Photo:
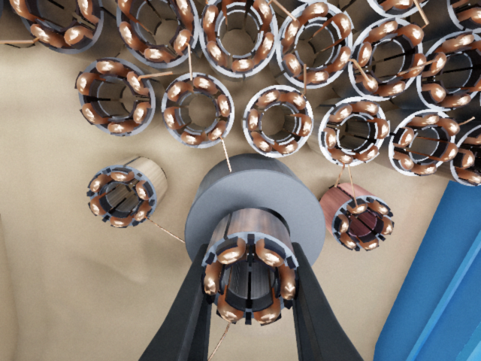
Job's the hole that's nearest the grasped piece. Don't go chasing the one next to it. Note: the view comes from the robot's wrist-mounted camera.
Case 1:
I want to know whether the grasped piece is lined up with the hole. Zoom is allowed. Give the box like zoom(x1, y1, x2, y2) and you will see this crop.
zoom(100, 131, 330, 361)
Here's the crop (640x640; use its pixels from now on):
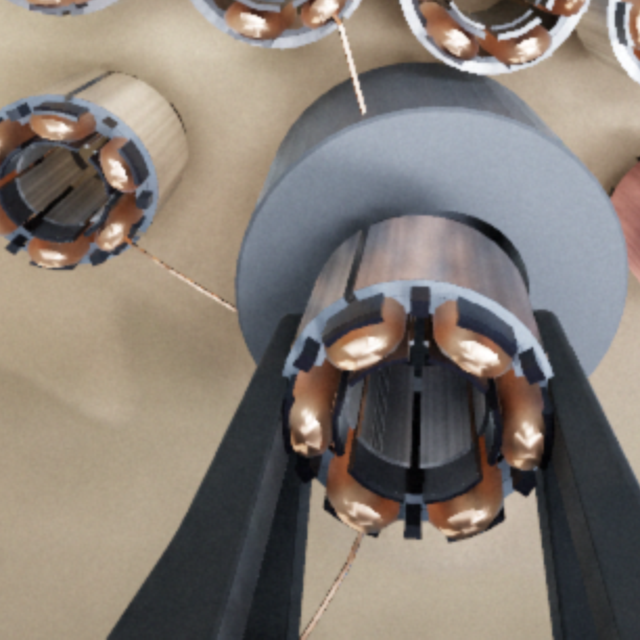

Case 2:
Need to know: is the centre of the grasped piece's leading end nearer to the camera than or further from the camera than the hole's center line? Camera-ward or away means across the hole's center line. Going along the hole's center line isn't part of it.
nearer

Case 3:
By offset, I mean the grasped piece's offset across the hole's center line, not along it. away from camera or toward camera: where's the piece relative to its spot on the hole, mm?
toward camera, 7.0 mm

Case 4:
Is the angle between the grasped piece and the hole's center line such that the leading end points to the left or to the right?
right

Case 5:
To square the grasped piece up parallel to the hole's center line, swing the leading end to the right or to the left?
left

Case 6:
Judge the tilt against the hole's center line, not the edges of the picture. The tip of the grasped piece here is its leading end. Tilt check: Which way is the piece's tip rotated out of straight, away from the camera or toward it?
The tip is rotated 5° away from the camera.

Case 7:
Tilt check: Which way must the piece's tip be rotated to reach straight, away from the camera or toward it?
The tip must be rotated 5° toward the camera.

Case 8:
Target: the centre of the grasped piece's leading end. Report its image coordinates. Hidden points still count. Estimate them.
(420, 304)

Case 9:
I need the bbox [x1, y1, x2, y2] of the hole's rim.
[337, 210, 528, 377]

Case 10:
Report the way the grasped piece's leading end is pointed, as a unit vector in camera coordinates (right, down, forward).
[0.06, -0.24, 0.97]

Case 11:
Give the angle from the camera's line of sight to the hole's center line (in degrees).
33

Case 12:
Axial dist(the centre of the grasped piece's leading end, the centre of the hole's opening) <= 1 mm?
no

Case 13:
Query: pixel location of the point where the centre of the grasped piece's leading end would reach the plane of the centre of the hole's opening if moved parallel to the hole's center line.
(414, 269)

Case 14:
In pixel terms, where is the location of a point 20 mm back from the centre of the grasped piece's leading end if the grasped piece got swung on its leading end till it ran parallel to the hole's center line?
(431, 380)

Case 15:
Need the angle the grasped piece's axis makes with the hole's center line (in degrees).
7

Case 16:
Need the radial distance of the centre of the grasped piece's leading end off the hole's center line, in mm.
7.5
